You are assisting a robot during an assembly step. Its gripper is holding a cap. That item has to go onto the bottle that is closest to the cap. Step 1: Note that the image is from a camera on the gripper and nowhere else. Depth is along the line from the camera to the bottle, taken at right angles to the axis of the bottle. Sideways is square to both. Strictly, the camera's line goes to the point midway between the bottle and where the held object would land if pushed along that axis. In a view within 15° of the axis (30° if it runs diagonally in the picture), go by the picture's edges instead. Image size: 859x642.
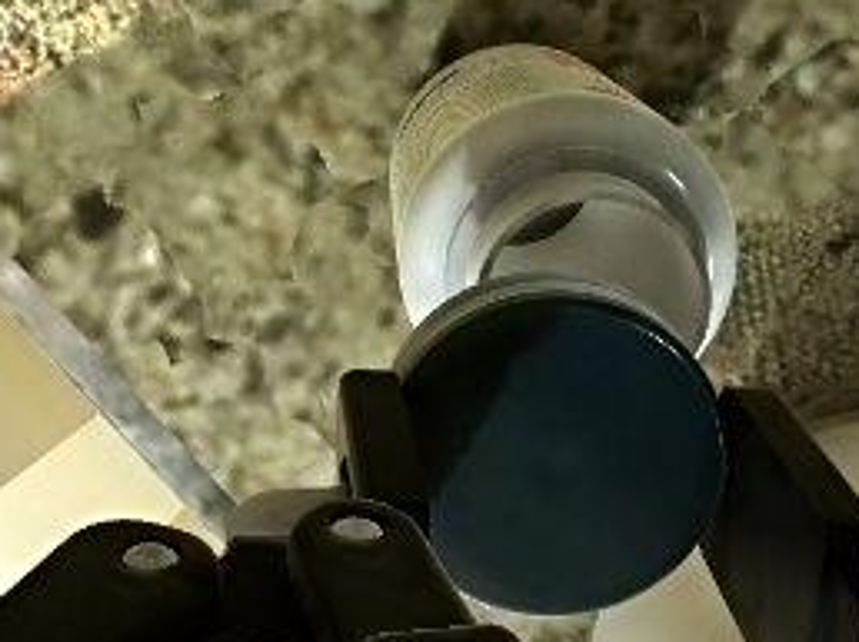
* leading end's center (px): [538, 424]
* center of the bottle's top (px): [591, 306]
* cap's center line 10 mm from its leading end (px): [550, 455]
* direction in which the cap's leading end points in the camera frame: [0.05, -0.27, 0.96]
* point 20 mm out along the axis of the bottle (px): [617, 352]
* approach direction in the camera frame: [0.07, -0.26, 0.96]
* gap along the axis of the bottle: 18.4 mm
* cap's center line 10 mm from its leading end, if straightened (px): [549, 455]

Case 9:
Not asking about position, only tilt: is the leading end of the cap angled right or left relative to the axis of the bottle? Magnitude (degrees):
left, 1 deg

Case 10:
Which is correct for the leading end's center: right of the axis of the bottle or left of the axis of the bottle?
left

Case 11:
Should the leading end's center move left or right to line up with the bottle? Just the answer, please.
right

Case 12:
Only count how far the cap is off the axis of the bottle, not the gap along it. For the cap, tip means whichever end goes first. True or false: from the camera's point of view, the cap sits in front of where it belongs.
False

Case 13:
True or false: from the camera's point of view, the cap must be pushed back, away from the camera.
False
